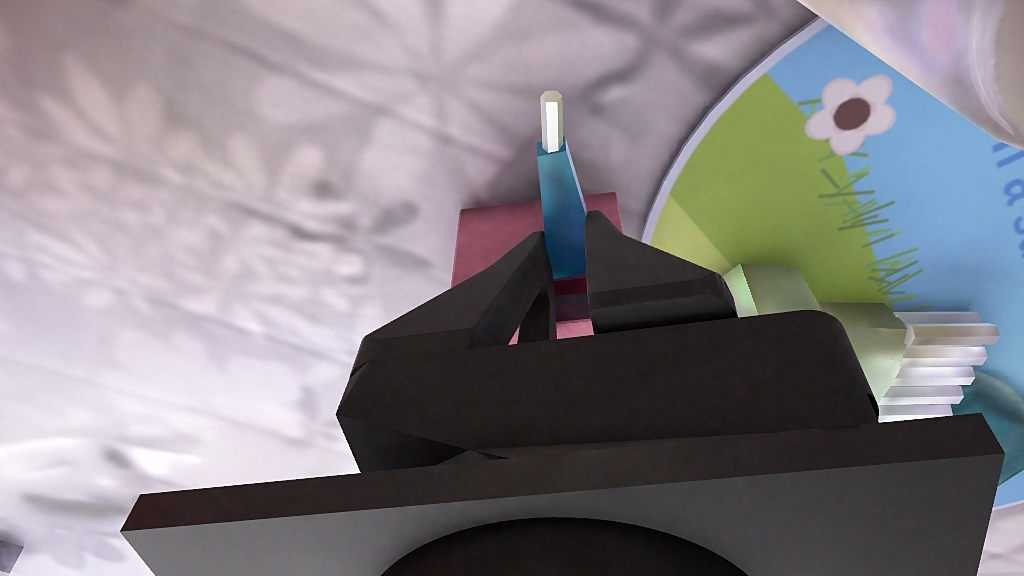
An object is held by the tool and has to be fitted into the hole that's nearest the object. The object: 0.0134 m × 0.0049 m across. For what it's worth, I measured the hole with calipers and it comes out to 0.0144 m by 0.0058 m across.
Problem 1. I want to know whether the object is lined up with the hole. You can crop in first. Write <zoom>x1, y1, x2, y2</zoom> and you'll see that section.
<zoom>490, 80, 730, 320</zoom>
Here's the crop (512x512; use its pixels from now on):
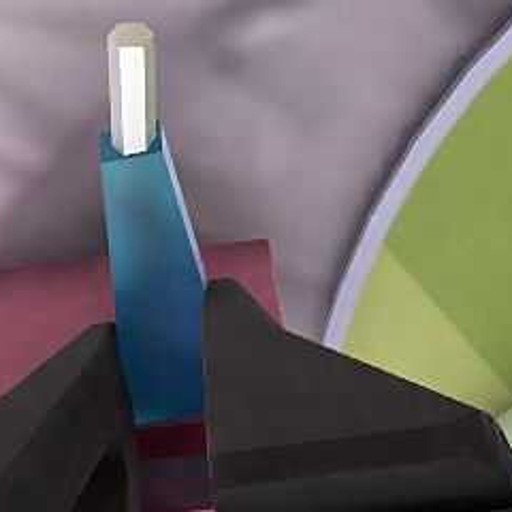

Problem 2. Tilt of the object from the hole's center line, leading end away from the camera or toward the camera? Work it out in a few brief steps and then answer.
Leading end at x=181, y=404
50 mm back along its center line: x=120, y=56
If it were straight, that would be at x=135, y=10
The difference has a component of 37.4 px toward the camera
At about 4.57 px/mm, that's 37.4 / 4.57 = 8.2 mm
Its rear end leans asin(8.2 / 50) = 9° that way, so its leading end points away from the camera
So: away

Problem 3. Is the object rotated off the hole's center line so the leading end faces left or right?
right

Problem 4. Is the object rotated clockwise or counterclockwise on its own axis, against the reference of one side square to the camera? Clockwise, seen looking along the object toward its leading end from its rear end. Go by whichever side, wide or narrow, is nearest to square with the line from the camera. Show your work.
Across its leading end, its midline runs from x=125, y=410 to x=238, y=397
Square to the camera, that would run from x=125, y=414 to x=238, y=394
So it's rolled about 5° clockwise
So: clockwise

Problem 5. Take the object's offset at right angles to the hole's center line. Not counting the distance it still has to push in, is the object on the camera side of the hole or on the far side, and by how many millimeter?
On the far side, 3.8 mm.
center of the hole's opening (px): x=188, y=439
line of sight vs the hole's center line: 51°
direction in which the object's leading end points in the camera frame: [0.18, 0.65, 0.74]
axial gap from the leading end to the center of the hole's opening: 2.3 mm
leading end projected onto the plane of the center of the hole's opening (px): x=183, y=419
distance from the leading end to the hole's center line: 3.8 mm
